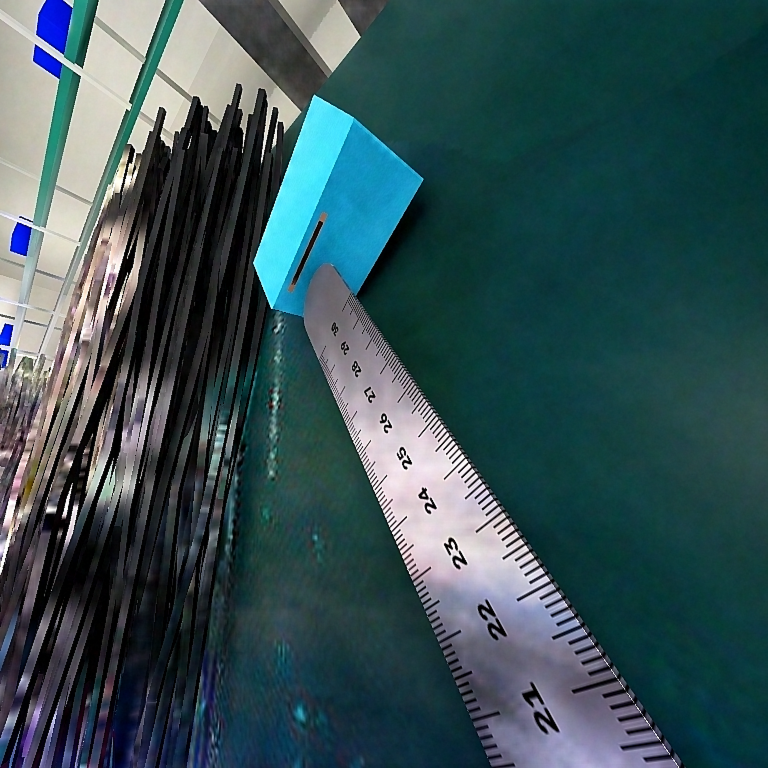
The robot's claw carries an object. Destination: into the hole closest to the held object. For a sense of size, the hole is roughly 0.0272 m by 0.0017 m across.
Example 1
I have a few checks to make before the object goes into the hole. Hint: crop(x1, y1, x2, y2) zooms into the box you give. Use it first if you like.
crop(200, 170, 490, 460)
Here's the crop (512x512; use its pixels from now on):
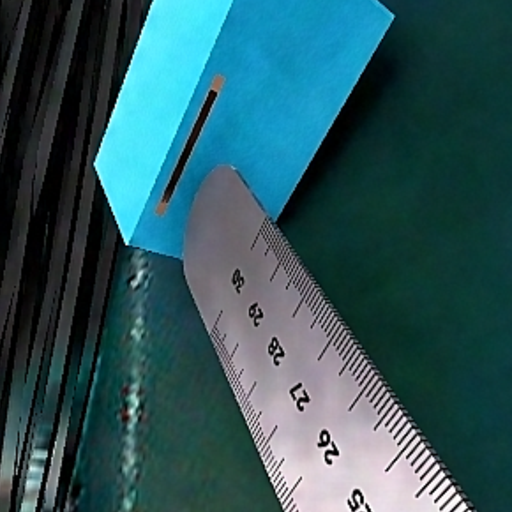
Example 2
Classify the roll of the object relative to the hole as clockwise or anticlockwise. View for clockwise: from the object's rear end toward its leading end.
anticlockwise
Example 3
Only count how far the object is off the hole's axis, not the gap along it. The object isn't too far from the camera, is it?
Yes, it is.
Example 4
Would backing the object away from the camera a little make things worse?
Yes
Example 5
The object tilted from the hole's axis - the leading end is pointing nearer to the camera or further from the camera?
further
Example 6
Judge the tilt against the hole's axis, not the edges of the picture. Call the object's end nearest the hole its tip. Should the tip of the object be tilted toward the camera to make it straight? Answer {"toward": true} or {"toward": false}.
{"toward": true}
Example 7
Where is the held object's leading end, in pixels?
(195, 200)
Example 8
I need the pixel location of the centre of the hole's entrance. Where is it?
(187, 150)
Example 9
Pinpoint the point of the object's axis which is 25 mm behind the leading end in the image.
(228, 261)
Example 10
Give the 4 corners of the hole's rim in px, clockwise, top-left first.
(210, 89), (217, 92), (167, 204), (160, 202)
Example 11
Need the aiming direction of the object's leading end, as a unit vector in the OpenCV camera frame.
[-0.40, -0.67, 0.62]
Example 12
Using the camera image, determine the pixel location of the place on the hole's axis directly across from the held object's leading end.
(198, 168)
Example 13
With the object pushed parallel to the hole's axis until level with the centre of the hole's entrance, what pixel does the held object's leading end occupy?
(184, 181)
